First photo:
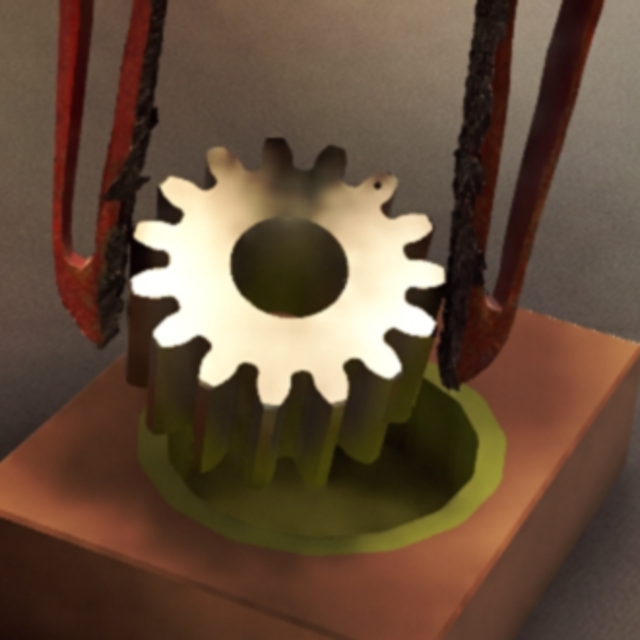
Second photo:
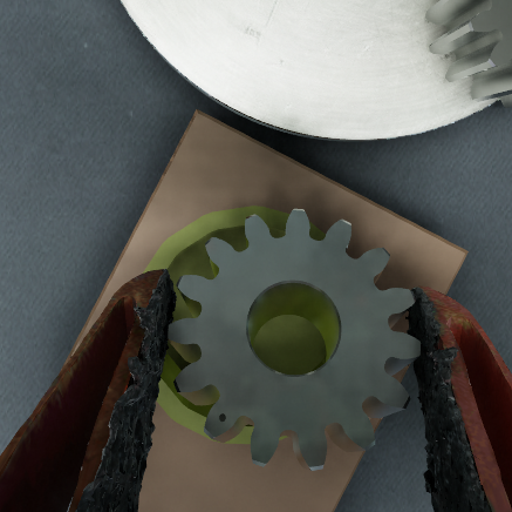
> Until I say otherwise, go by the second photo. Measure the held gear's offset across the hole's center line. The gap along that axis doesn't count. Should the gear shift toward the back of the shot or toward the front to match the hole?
Toward the front

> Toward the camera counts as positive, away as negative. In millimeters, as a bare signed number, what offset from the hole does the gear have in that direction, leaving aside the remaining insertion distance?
-3.3

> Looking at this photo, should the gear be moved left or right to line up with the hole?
It should be moved left.

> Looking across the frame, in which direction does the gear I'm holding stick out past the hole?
To the right.

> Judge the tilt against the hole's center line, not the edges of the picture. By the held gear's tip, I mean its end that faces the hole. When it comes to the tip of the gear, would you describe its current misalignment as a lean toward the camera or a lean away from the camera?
Away
